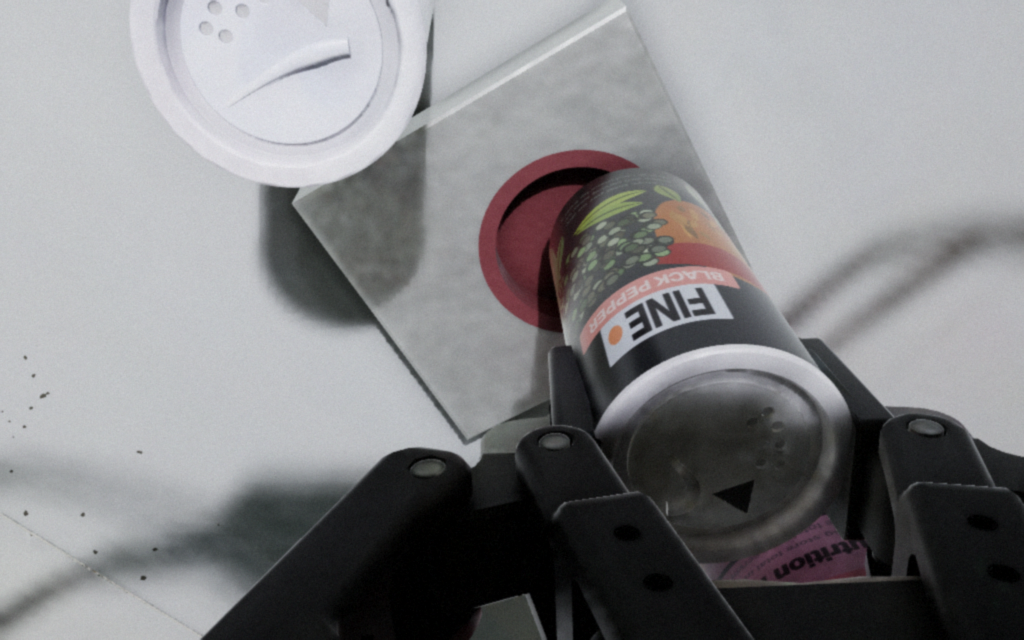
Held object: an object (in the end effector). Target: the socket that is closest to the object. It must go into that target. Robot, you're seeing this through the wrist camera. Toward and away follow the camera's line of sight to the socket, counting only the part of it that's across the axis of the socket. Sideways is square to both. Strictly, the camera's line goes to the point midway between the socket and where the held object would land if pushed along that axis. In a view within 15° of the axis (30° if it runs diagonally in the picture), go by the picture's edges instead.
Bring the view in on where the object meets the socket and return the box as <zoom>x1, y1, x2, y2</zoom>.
<zoom>340, 40, 810, 510</zoom>
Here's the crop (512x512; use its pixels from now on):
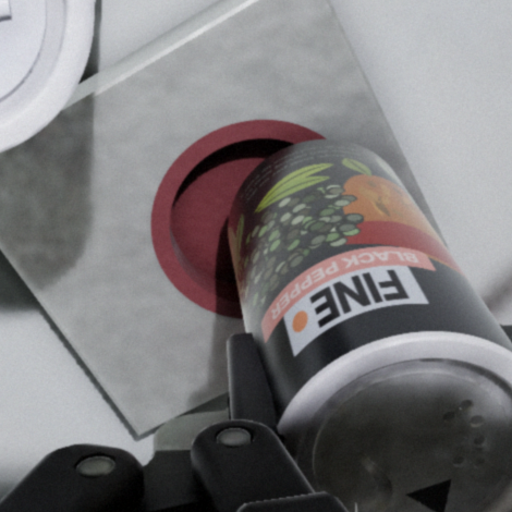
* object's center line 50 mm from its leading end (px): [362, 335]
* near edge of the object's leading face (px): [290, 144]
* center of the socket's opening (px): [258, 224]
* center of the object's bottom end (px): [318, 226]
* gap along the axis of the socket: 6.6 mm
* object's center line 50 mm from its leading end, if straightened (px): [364, 335]
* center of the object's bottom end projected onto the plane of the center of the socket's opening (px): [313, 215]
